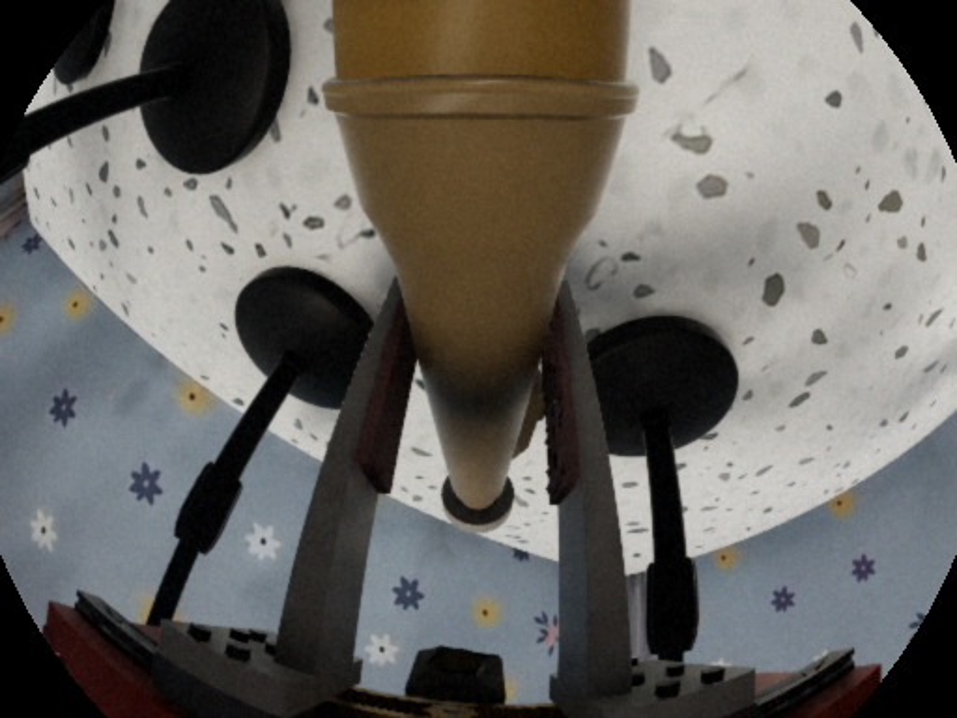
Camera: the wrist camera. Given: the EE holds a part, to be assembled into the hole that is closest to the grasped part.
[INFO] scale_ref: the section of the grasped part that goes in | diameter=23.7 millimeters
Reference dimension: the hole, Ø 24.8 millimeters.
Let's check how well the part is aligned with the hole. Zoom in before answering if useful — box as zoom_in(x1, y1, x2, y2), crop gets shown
zoom_in(380, 340, 570, 530)
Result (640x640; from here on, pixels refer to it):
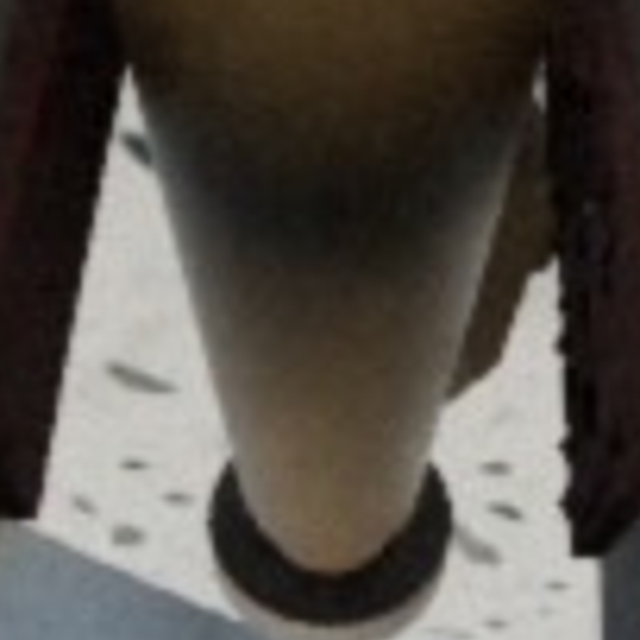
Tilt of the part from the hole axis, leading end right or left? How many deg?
0°
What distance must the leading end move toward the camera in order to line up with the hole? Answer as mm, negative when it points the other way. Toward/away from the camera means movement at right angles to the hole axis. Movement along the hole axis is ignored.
-0.7
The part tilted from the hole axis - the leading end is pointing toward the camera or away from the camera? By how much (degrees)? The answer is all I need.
Away, 8°
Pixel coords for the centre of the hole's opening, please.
(330, 514)
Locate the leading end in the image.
(330, 514)
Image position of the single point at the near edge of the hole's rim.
(328, 577)
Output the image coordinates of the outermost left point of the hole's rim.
(261, 512)
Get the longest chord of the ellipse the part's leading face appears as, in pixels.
128 px
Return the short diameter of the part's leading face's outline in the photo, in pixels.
119 px
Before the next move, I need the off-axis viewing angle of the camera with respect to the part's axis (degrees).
17°
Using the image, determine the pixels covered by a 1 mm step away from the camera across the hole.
4.9
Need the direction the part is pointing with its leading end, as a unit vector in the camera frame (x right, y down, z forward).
[-0.01, 0.63, 0.78]
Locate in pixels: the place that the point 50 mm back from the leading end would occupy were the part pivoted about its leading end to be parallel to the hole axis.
(334, 363)
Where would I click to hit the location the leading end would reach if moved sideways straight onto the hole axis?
(330, 510)
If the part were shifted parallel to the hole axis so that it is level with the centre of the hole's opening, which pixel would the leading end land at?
(330, 518)
